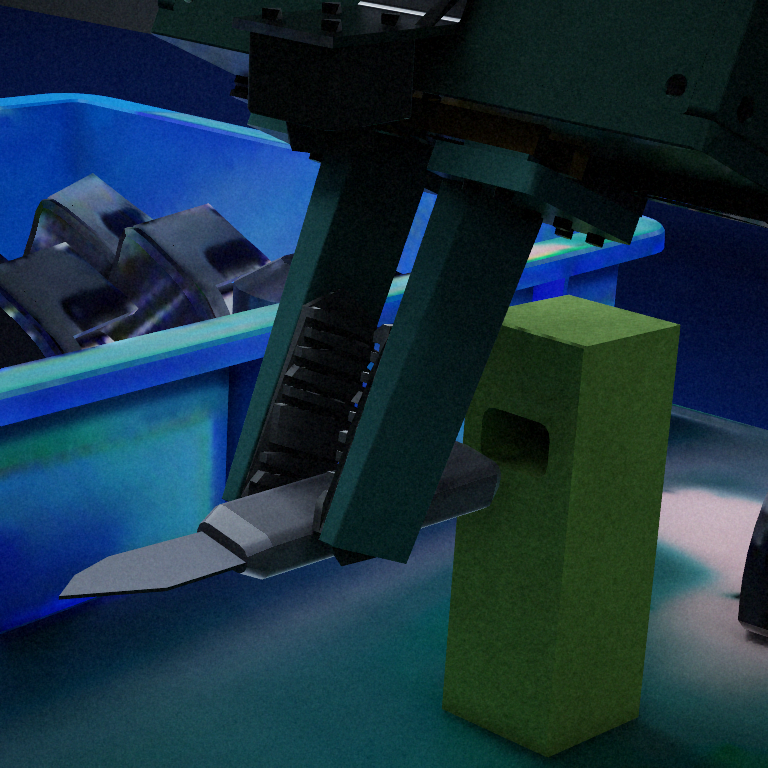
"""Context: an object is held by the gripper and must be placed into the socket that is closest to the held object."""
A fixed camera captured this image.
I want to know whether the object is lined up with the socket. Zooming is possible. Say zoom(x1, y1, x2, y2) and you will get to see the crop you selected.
zoom(240, 290, 650, 700)
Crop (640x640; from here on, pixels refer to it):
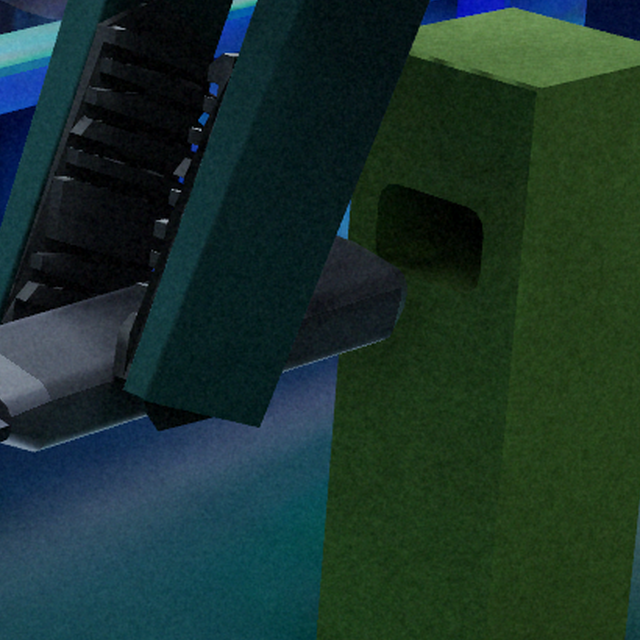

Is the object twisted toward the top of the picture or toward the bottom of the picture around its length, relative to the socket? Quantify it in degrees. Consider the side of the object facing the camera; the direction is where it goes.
11° down

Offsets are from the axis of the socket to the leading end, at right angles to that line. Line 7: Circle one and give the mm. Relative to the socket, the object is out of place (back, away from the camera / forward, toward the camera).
Forward, toward the camera, 1.9 mm

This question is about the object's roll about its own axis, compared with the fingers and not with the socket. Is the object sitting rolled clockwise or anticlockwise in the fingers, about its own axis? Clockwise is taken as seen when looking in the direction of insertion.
Clockwise

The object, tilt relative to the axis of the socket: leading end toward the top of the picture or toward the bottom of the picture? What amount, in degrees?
1° up

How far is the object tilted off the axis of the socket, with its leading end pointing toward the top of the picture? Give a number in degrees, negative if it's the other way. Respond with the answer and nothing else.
1
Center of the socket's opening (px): (428, 238)
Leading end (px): (369, 279)
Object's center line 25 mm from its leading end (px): (249, 316)
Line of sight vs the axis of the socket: 42°
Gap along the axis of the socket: 16.5 mm
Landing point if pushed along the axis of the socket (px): (444, 258)
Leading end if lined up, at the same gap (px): (353, 258)
